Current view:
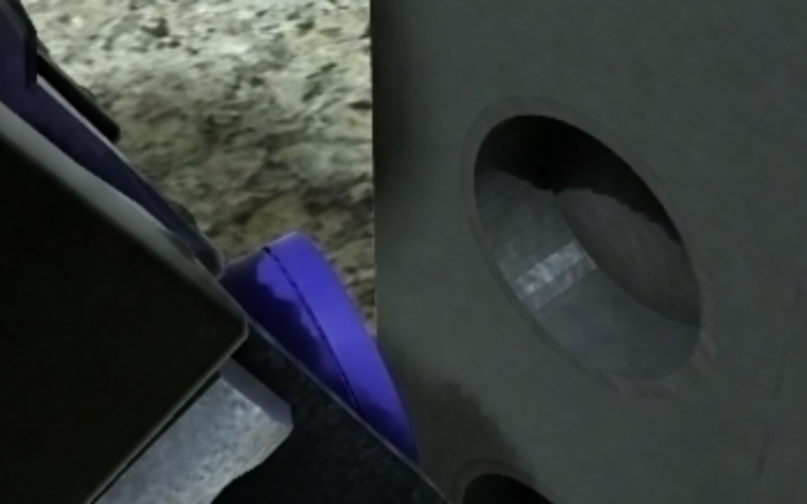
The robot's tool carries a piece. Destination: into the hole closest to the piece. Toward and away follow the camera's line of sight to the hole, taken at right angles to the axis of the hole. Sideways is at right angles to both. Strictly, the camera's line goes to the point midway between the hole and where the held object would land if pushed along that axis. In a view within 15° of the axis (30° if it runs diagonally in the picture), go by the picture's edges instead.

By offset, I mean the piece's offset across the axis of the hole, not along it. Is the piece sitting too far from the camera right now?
Yes
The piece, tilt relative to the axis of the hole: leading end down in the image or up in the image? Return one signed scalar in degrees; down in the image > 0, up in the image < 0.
+7
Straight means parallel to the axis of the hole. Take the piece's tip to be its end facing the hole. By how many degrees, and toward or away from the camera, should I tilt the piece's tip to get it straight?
17 degrees, away from the camera.
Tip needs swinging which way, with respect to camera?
Away from the camera.
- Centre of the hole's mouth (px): (579, 249)
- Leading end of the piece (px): (355, 352)
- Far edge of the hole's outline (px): (514, 291)
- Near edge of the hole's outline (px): (657, 198)
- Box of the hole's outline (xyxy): [474, 114, 701, 380]
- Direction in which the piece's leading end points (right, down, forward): [0.89, -0.42, 0.17]
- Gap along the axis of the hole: 31.1 mm
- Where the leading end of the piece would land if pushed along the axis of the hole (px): (553, 220)
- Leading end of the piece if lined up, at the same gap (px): (382, 385)
